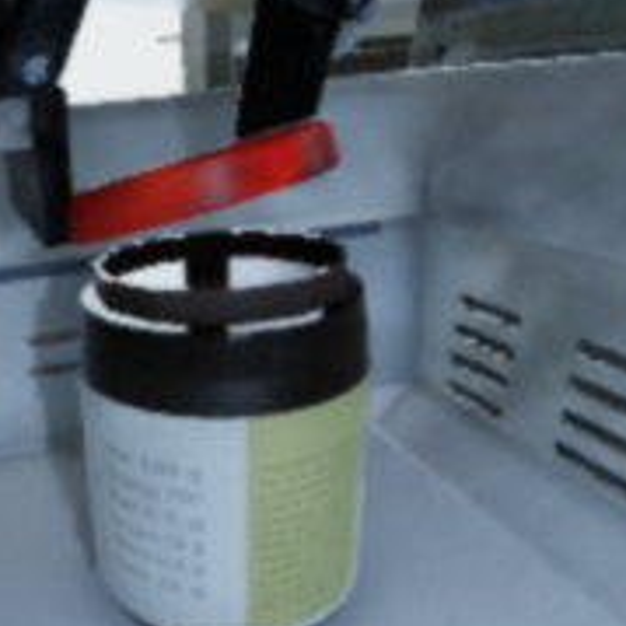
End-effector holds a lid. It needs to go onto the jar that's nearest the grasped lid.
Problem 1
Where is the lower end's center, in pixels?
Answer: [199, 205]

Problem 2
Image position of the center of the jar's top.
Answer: [217, 254]

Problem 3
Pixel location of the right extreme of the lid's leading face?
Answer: [338, 163]

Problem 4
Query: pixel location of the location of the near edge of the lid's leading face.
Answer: [193, 217]

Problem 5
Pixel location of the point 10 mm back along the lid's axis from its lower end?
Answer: [188, 162]

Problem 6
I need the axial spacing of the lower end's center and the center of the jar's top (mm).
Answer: 10.0

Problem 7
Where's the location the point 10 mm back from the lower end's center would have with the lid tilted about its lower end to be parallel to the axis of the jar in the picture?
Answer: [198, 160]

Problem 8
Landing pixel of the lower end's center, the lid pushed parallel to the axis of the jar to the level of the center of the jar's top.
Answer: [200, 247]

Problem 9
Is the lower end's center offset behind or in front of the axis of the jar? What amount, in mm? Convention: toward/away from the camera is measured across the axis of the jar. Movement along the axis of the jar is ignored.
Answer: Can't tell exactly from this view: probably between 5.0 mm behind and 20.0 mm behind. A closer look or another angle would help.

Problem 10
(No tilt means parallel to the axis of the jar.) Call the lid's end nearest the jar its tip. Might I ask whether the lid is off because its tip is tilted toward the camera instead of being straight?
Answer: Yes

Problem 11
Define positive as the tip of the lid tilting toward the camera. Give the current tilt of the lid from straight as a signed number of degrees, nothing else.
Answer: 5

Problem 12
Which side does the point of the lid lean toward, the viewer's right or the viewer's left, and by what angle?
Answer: The viewer's right, 13°

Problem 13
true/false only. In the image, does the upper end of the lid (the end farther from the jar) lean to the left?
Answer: true
